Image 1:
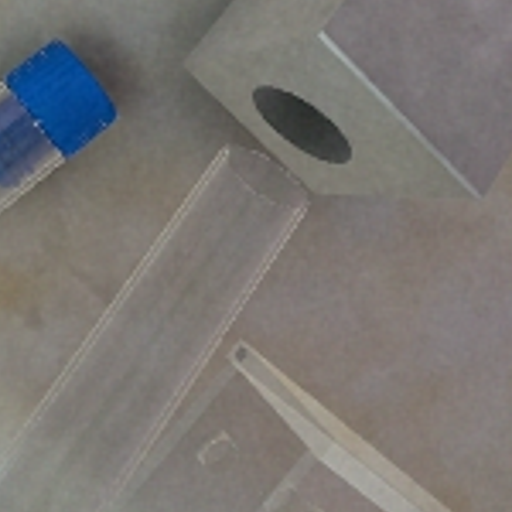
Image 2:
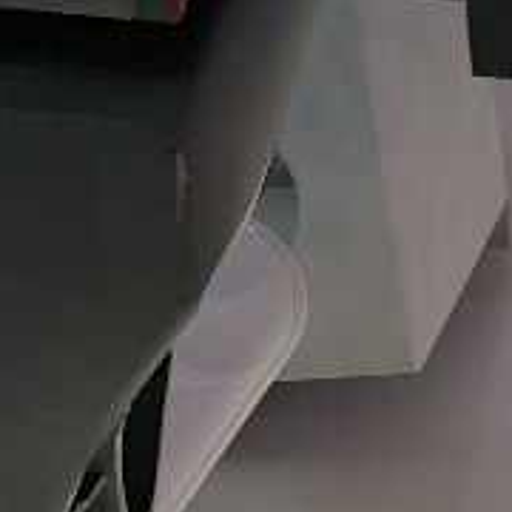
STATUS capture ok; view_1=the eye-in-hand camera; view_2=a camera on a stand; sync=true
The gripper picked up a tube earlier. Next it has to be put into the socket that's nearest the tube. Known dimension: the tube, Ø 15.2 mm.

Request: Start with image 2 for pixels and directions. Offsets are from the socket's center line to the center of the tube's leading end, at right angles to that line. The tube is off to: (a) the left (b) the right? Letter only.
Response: b

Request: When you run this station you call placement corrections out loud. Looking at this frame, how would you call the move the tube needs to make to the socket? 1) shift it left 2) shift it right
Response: 1

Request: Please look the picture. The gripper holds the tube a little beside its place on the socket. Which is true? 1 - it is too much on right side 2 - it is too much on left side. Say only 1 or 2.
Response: 1

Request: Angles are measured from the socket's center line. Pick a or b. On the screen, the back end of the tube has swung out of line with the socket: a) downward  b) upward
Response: b

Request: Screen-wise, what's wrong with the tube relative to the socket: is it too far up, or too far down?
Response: It's too far down on the screen.

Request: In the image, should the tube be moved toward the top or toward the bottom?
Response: Top
